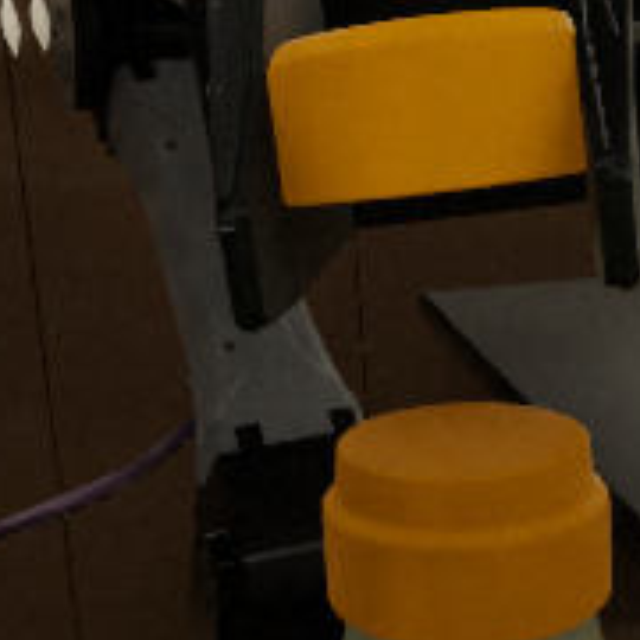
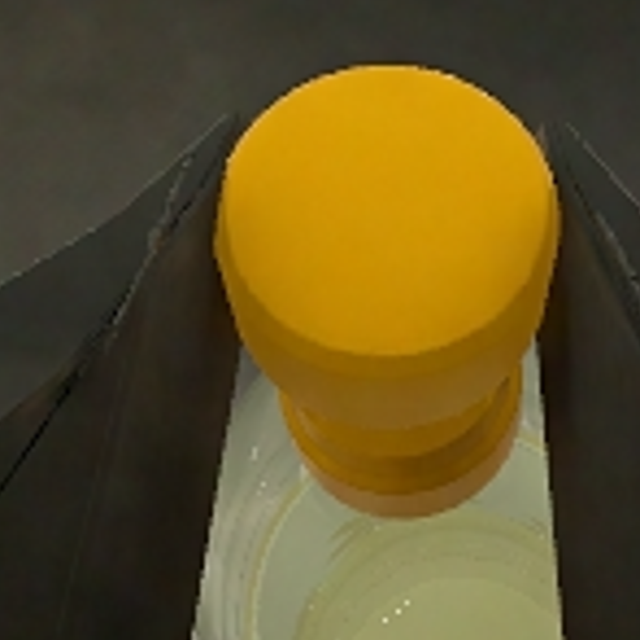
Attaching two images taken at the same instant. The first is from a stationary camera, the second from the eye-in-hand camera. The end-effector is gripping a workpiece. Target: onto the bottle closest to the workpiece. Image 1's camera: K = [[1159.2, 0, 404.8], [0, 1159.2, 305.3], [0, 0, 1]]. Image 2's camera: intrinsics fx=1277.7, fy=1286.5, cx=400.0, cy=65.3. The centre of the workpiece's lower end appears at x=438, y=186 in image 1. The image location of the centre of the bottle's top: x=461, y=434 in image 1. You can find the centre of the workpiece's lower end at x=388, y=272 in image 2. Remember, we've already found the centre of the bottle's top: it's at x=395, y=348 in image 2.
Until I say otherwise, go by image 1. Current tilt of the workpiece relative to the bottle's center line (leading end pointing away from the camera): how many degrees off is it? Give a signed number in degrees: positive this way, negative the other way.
-3
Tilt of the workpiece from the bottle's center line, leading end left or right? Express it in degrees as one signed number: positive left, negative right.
-3
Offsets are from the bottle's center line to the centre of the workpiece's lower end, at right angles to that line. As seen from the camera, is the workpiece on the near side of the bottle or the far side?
far
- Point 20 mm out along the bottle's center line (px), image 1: x=450, y=250
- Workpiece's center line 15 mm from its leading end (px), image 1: x=422, y=42
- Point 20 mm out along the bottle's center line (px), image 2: x=383, y=272
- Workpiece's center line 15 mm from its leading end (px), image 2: x=386, y=205
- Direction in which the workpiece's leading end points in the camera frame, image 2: [0.01, 0.55, 0.84]
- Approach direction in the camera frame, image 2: [0.07, 0.59, 0.81]
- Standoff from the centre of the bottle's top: 26.4 mm
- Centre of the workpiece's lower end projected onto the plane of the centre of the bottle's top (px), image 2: x=404, y=373
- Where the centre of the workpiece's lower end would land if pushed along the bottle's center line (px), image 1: x=452, y=426
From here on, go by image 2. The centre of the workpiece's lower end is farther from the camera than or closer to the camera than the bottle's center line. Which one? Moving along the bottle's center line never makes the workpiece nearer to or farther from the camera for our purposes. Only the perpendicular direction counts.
Closer
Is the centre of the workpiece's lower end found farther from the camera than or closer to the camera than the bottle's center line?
Closer
